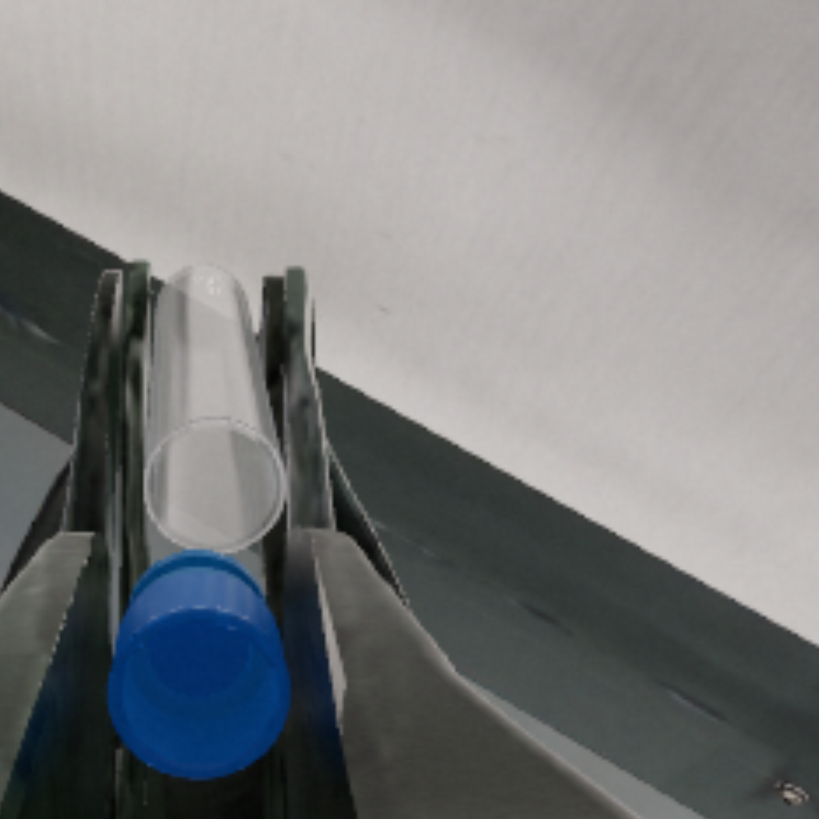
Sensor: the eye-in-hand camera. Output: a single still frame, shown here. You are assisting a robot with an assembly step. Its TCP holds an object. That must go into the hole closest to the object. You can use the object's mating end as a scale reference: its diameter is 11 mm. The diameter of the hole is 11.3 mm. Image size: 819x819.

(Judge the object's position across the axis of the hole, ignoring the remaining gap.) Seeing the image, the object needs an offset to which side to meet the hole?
The right

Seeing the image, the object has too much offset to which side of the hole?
The left

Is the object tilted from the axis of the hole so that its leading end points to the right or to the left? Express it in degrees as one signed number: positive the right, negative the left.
0

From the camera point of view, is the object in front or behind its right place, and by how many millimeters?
Behind, 6 mm

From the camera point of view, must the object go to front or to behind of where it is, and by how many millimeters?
To front, 6 mm

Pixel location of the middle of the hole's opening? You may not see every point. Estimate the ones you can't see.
(215, 486)

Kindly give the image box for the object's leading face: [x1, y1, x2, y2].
[128, 543, 266, 673]

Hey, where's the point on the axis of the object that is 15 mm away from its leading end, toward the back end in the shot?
(198, 686)

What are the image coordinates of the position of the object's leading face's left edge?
(128, 612)

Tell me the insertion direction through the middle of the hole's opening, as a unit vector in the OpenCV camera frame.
[-0.01, -0.24, 0.97]

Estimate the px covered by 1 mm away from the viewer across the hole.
11.3

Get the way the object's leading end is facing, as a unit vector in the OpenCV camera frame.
[-0.01, -0.24, 0.97]

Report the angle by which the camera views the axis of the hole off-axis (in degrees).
18°

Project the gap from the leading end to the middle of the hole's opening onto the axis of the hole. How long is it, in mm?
11 mm

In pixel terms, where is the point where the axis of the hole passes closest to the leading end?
(218, 530)

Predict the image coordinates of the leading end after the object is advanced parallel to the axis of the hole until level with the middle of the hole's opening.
(195, 559)
